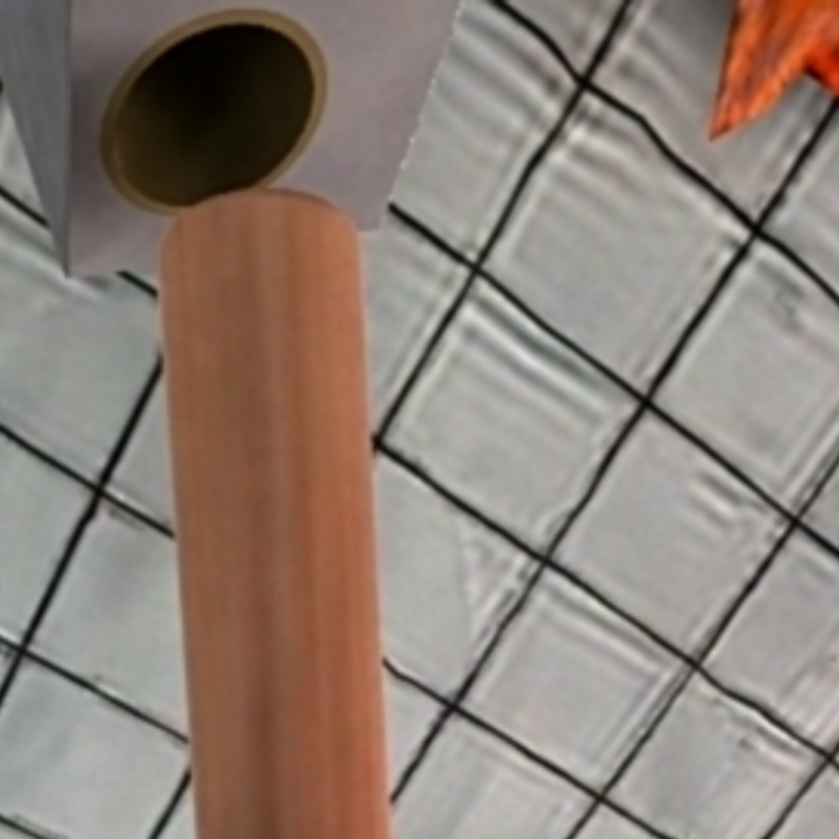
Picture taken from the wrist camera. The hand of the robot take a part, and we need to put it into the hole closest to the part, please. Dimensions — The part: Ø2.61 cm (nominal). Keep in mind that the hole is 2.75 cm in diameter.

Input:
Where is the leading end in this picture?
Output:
(257, 246)
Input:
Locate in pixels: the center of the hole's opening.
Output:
(214, 123)
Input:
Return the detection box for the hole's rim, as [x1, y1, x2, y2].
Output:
[113, 23, 314, 206]
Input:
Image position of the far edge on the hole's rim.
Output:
(238, 194)
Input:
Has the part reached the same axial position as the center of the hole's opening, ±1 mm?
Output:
no
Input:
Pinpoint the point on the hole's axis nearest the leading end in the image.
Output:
(261, 266)
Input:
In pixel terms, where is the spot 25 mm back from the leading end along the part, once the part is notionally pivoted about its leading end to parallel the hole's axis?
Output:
(318, 429)
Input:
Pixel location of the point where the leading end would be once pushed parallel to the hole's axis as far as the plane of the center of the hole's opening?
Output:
(209, 100)
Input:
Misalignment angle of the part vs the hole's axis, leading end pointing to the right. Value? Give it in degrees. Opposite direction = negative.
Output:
+15.4
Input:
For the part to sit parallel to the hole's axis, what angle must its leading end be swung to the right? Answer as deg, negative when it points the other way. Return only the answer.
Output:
-15.4
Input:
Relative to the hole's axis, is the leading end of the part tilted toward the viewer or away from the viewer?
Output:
toward
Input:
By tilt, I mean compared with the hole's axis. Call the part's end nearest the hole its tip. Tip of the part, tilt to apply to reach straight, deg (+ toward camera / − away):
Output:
-4.7°
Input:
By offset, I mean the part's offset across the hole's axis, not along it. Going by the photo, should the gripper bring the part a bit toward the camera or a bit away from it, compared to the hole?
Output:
A bit away from the camera, 3.8 mm.
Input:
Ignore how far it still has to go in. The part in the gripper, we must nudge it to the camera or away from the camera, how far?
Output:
Away from the camera, 3.8 mm.
